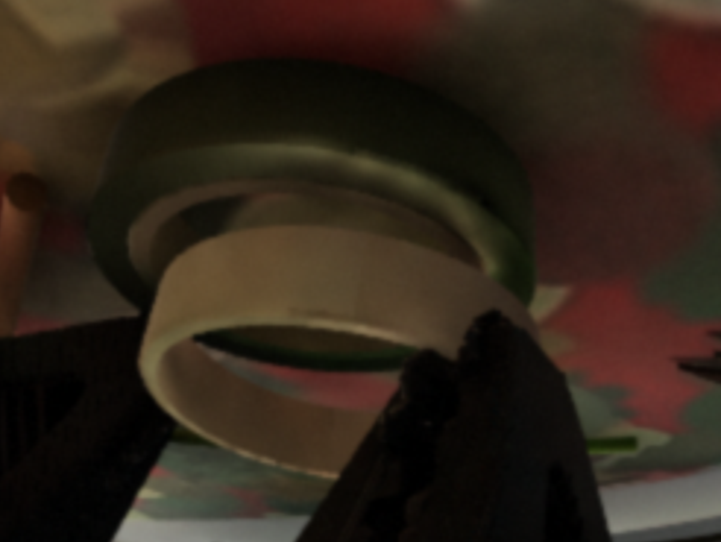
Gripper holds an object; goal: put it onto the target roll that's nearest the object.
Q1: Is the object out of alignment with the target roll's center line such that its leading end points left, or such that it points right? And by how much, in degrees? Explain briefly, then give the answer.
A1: Leading end at (346, 341)
10 mm back along its center line: (337, 412)
If it were straight, that would be at (341, 414)
The difference has a component of 4.7 px left
At about 8.18 px/mm, that's 4.7 / 8.18 = 0.6 mm
Its tail end leans asin(0.6 / 10) = 3° that way, so its leading end points right
So: 3 deg right

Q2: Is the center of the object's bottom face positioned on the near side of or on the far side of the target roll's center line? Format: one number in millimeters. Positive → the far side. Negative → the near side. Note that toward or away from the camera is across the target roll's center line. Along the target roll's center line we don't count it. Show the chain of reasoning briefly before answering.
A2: Leading end at (346, 341), target roll at (307, 286)
Gap along the axis ≈ 9.0 mm
Pushed straight on, it lands at (352, 280)
Its miss has a component of 11.5 px to the near side
Scale that way ≈ 3.47 px/mm
Offset = 11.5 / 3.47 = 3.3 mm
So: -3.3

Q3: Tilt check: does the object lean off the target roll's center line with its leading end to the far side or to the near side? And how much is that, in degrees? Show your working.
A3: If it were straight, the object would be seen about 66° from end-on
It's seen about 62° from end-on
Its tail end leans 66 - 62 = 4° to the near side, so its leading end points to the far side
So: 4 deg to the far side
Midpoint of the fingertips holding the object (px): (503, 345)
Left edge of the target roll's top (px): (86, 253)
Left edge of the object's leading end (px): (160, 305)
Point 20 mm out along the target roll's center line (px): (292, 425)
